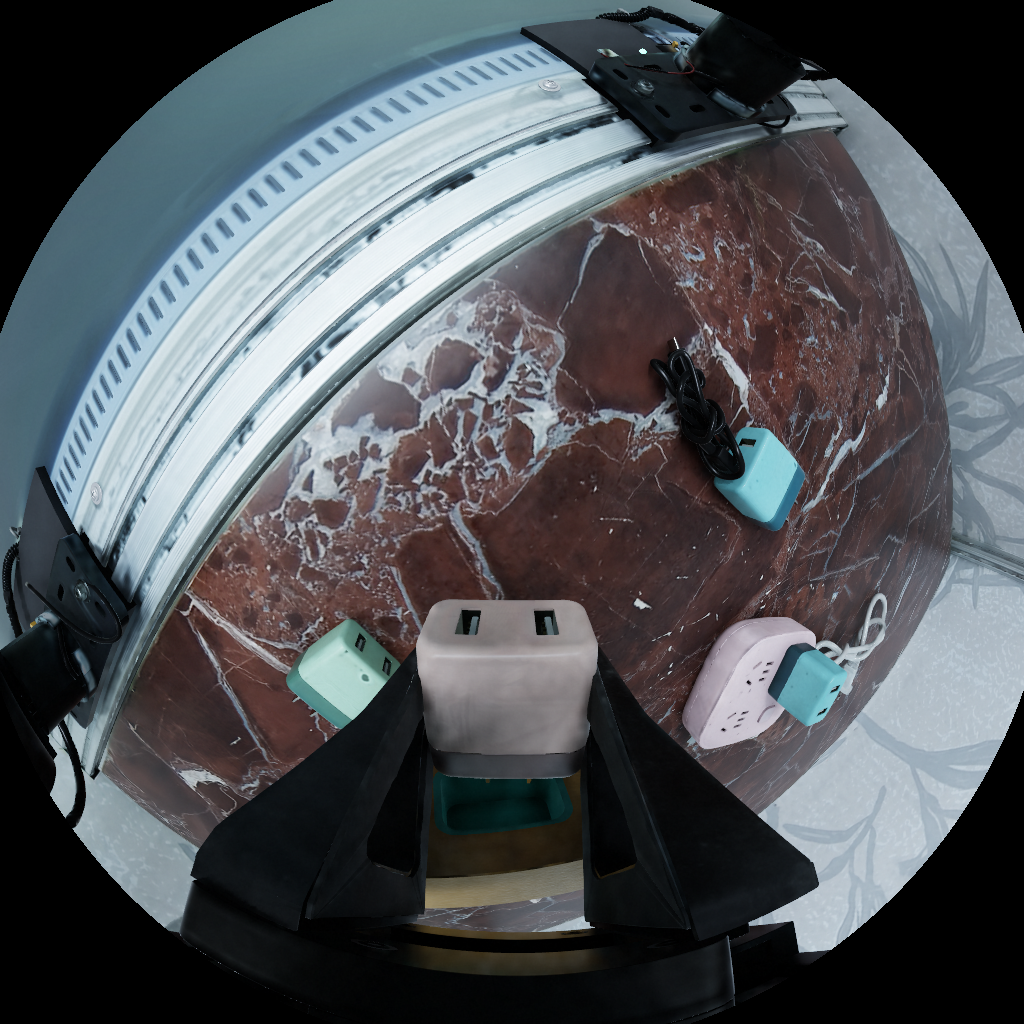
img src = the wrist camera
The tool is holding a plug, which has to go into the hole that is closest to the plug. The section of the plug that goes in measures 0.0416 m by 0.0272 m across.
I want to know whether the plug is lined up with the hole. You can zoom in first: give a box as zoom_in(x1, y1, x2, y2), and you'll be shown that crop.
zoom_in(300, 660, 640, 1000)
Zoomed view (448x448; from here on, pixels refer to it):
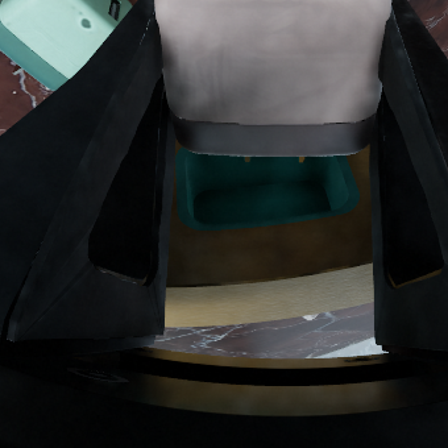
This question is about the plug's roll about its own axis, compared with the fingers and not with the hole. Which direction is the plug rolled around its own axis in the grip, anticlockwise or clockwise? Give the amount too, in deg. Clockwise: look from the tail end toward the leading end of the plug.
anticlockwise, 1°
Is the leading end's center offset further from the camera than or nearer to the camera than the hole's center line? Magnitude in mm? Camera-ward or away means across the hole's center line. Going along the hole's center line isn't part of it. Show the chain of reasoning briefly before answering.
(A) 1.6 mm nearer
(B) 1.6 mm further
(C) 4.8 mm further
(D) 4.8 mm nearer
Leading end at [274, 155], hole at [264, 178]
Gap along the axis ≈ 18.5 mm
Pushed straight in, it lands at [273, 192]
Its miss has a component of 13.5 px nearer to the camera
Scale that way ≈ 2.84 px/mm
Offset = 13.5 / 2.84 = 4.8 mm
=> D
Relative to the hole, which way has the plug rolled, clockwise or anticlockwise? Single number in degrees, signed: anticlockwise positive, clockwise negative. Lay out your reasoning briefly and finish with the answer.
Across its leading end, its midline runs from [245, 154] to [303, 155]
Matched to the hole, that would run from [245, 158] to [303, 151]
So it's rolled about 10° clockwise
=> -10
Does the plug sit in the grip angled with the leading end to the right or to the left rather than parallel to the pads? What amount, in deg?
0°
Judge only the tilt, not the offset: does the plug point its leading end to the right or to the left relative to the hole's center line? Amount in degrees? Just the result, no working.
right, 1°
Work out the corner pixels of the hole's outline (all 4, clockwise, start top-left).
[184, 146], [328, 132], [354, 206], [188, 226]
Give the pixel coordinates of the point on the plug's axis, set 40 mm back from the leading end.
[273, 38]
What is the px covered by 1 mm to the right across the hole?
3.7
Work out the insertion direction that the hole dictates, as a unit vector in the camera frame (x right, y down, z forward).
[-0.03, 0.97, 0.23]
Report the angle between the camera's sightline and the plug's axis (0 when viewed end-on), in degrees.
36°
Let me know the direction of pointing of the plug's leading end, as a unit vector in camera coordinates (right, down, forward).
[0.00, 0.97, 0.23]
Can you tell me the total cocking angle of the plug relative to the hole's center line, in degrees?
1°
